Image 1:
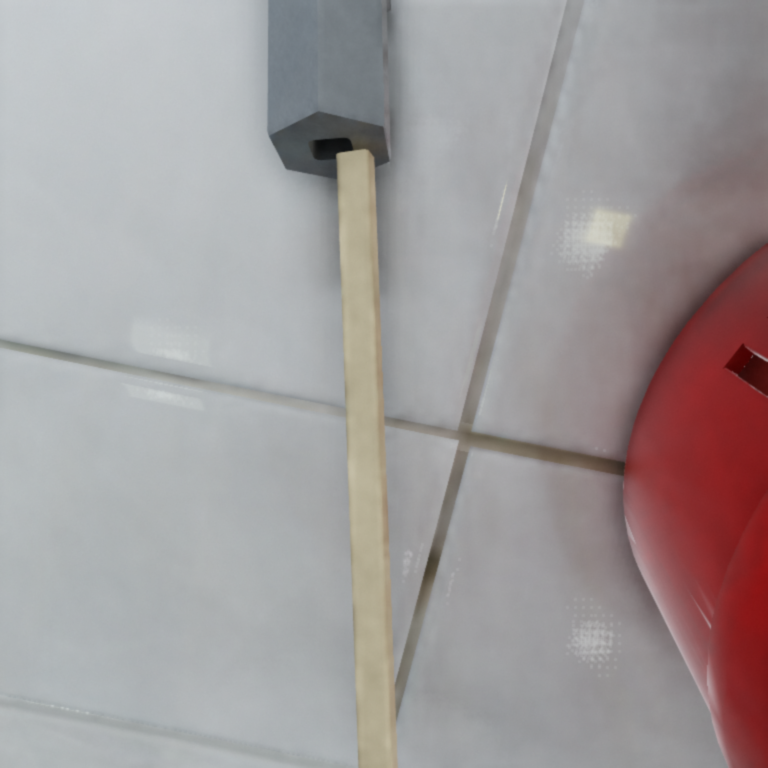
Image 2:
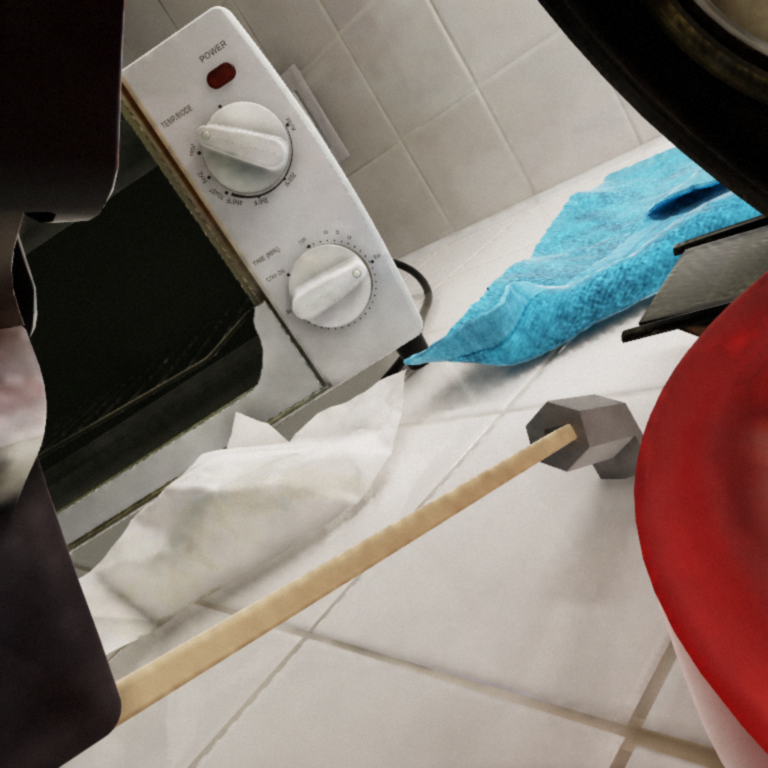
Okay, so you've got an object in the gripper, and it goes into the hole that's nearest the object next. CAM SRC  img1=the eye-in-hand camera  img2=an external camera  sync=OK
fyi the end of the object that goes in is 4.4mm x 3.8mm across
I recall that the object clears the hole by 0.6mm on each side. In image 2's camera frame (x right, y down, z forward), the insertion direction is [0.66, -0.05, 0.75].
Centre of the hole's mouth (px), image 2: (556, 436)
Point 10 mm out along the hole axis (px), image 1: (332, 221)
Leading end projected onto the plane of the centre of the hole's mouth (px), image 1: (355, 147)
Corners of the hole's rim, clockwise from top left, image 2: (543, 428), (564, 423), (570, 444), (549, 449)
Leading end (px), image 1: (355, 156)
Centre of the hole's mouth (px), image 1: (331, 149)
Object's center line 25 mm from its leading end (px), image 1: (362, 347)

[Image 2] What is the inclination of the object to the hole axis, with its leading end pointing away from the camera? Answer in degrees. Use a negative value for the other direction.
0
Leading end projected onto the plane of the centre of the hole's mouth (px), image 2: (568, 433)

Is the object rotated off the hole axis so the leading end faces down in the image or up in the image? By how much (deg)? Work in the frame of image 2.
9 degrees up

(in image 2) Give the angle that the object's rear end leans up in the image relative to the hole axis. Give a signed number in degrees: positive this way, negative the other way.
-9
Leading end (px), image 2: (566, 434)
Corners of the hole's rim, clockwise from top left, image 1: (306, 140), (349, 137), (355, 157), (314, 160)

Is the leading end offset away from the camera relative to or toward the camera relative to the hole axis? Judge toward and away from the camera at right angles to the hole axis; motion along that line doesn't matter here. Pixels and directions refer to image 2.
Toward

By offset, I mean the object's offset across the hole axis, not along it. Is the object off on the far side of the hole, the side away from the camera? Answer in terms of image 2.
No
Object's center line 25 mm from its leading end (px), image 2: (514, 465)
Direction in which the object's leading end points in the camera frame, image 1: [-0.04, -1.00, 0.00]
